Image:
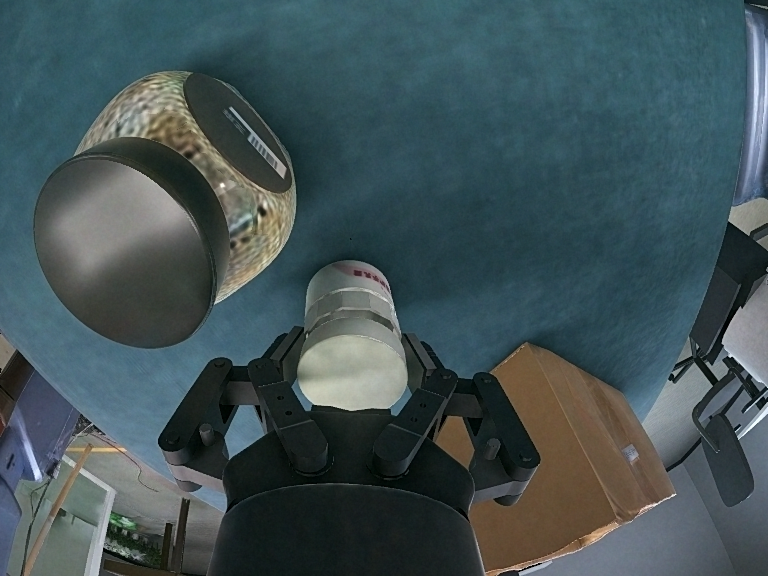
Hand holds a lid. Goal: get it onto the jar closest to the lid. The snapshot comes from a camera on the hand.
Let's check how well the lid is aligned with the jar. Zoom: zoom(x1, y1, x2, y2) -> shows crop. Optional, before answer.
zoom(260, 220, 450, 410)
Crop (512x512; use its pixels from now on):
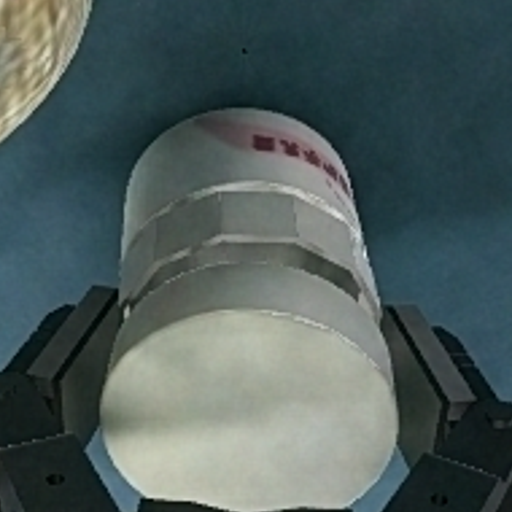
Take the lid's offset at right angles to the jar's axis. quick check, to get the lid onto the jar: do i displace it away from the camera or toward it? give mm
toward the camera, 4 mm
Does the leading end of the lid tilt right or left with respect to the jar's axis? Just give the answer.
Right
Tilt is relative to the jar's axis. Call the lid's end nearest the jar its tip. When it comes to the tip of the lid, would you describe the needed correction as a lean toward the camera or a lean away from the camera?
Toward
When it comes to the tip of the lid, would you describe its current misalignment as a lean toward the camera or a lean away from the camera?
Away
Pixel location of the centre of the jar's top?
(249, 337)
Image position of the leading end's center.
(250, 377)
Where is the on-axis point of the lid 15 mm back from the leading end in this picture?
(248, 430)
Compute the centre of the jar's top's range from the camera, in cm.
18.4 cm
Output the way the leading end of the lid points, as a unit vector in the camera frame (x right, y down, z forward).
[-0.04, -0.46, 0.89]
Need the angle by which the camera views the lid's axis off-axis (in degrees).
39 degrees
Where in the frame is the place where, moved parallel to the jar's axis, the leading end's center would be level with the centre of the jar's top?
(248, 352)
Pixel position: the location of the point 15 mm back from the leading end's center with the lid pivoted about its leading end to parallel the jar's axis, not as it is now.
(256, 438)
